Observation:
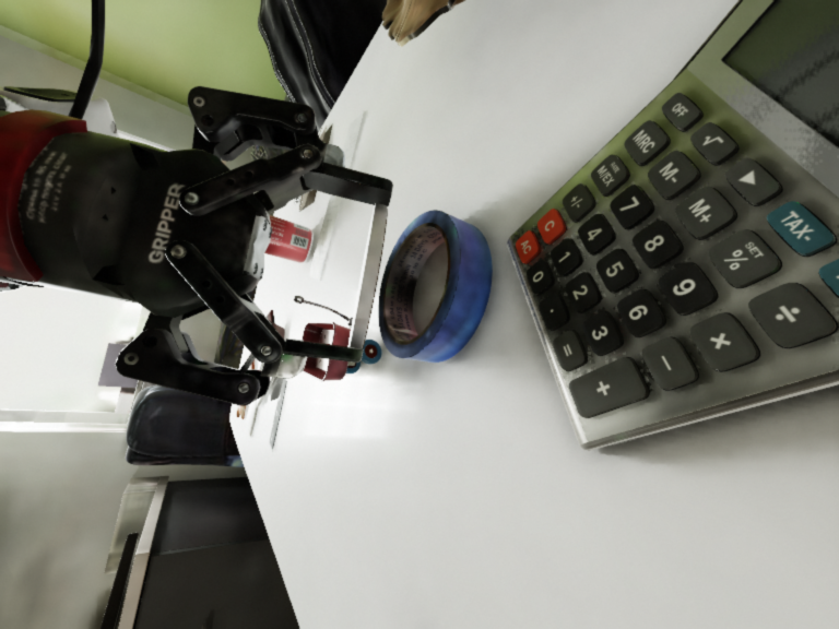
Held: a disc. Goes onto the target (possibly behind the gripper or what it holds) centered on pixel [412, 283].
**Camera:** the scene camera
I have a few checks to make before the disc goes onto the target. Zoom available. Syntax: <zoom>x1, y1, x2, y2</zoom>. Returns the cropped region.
<zoom>230, 140, 550, 460</zoom>
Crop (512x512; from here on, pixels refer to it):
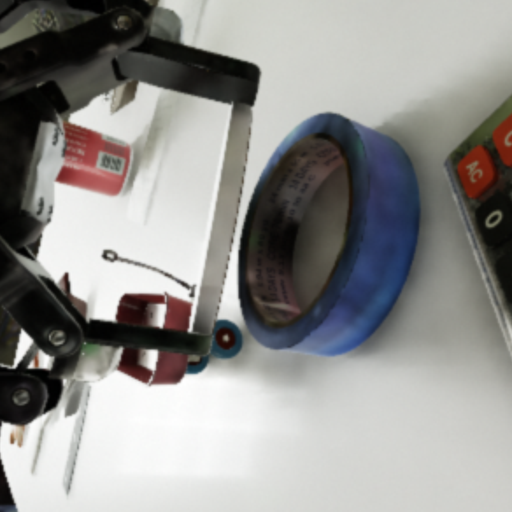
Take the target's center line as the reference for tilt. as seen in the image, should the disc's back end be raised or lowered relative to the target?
it should be raised.
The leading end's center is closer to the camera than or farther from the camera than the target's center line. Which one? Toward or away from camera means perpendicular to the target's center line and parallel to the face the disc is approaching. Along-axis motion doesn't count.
Farther
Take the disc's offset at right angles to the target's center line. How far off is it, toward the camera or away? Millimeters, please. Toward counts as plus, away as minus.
-14.2 mm
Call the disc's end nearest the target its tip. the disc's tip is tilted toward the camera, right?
yes
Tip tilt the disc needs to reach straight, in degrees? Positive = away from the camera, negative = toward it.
+20°
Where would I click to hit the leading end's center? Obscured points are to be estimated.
(227, 231)
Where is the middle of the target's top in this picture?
(291, 229)
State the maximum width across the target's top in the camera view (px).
244
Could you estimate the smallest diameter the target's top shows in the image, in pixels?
118
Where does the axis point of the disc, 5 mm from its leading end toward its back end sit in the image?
(214, 228)
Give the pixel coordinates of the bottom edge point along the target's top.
(259, 344)
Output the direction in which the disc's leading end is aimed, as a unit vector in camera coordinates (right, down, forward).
[0.96, 0.18, 0.20]
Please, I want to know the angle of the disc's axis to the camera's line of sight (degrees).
87
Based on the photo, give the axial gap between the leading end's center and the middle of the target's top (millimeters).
20.8
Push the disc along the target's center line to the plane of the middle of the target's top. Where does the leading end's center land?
(271, 243)
